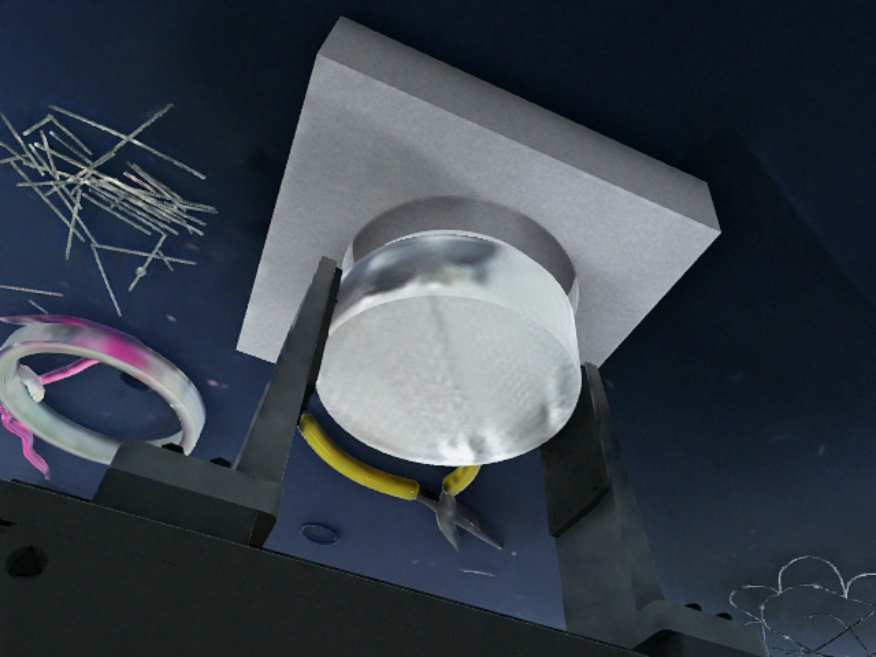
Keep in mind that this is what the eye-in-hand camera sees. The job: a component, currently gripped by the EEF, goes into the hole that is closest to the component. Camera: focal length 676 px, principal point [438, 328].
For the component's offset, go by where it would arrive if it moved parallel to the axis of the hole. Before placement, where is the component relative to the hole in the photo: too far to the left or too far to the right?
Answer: It's too far to the left.
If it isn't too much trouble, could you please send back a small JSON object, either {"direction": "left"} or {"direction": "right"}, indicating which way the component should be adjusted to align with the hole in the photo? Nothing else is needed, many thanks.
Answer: {"direction": "right"}
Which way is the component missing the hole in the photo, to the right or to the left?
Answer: It's missing it to the left.
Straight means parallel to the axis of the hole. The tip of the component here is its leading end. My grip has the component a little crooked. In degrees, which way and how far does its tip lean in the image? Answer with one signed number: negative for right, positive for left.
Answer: 3°
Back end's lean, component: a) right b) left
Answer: a
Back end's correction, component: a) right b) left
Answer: b
